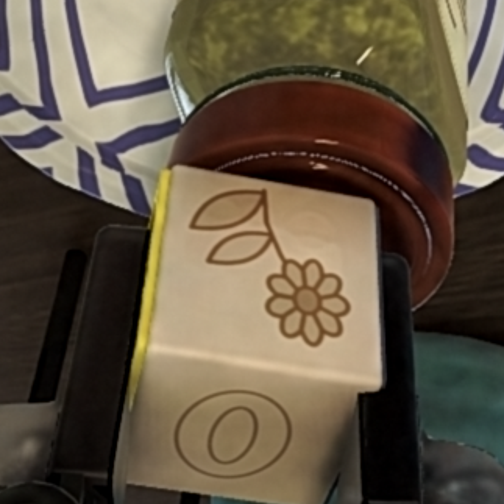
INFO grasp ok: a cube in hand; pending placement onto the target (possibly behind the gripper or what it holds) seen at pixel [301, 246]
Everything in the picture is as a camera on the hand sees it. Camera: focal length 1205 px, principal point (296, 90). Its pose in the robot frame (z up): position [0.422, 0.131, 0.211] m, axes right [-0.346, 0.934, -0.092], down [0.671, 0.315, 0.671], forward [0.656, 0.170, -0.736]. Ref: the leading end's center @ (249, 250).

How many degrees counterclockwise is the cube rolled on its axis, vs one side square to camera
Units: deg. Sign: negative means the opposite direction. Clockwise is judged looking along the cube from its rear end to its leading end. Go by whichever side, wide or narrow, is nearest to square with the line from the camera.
-10
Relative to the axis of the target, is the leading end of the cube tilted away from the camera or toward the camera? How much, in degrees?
1° away
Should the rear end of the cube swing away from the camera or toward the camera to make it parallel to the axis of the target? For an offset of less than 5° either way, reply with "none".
none
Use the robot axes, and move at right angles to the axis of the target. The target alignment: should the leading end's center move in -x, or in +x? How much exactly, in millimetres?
0.9 mm +x
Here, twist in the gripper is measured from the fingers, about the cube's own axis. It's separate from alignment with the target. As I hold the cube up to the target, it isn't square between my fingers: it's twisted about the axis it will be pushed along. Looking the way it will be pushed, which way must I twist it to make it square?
Counterclockwise
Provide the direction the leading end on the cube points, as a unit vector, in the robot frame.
[0.04, -0.06, -1.00]
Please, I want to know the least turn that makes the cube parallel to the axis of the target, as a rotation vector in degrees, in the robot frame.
[4, 2, 0]
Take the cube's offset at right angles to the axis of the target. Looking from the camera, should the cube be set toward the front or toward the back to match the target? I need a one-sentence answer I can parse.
It should be set toward the back.
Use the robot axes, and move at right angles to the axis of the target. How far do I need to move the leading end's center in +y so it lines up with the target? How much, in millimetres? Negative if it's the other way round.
+7.8
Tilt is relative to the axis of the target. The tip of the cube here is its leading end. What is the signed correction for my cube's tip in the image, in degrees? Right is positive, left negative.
4°
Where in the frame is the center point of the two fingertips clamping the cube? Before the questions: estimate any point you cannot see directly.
(248, 280)
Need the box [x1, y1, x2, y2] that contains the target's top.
[152, 139, 453, 337]
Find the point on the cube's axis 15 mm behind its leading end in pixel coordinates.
(244, 337)
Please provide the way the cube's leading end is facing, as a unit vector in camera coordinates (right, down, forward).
[0.02, -0.66, 0.75]
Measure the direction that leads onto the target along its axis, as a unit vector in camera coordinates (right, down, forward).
[0.09, -0.67, 0.74]
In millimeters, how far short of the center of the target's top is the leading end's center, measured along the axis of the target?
4.3 mm
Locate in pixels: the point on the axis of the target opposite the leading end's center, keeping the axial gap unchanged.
(298, 269)
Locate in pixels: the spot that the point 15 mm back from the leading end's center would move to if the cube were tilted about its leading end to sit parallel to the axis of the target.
(235, 337)
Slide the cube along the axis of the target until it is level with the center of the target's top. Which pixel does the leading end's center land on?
(253, 227)
